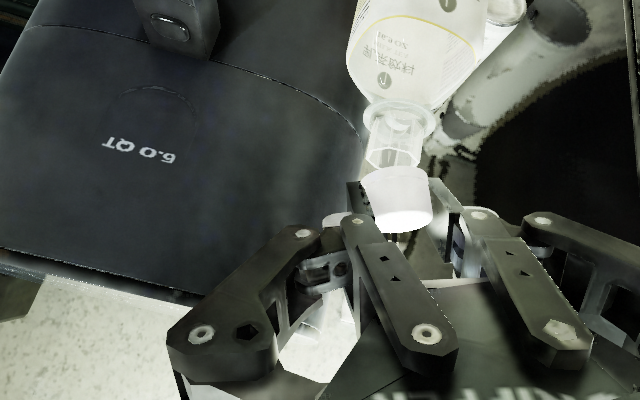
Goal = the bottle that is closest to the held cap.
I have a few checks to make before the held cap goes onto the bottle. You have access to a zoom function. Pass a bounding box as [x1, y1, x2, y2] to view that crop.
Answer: [350, 110, 470, 230]
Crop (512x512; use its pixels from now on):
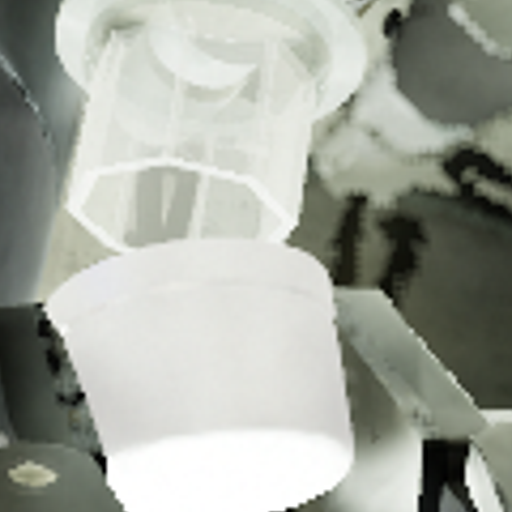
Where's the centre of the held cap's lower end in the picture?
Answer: (184, 303)
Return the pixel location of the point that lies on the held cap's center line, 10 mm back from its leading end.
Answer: (196, 392)
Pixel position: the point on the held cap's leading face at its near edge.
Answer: (195, 237)
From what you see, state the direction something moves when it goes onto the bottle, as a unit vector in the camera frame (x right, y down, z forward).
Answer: [0.22, -0.92, 0.34]
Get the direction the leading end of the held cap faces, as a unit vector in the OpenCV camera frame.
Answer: [-0.04, -0.92, 0.39]
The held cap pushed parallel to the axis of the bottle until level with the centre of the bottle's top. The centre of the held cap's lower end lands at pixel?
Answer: (196, 228)
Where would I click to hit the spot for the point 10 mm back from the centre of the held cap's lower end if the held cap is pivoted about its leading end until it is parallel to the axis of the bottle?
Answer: (169, 392)
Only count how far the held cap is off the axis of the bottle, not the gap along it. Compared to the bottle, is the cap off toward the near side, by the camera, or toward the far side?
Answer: Toward the far side, 2.1 mm.
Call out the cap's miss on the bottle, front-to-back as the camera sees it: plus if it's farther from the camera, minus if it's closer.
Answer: +2.1 mm
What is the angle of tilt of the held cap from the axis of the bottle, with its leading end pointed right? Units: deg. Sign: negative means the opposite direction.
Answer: -15
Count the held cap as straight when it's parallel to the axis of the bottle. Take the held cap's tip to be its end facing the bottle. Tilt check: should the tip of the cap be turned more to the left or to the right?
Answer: right
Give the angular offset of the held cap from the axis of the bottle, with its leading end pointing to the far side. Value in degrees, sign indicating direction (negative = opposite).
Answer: 1
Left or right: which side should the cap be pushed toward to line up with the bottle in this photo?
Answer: left
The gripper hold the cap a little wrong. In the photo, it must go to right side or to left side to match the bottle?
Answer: Left side
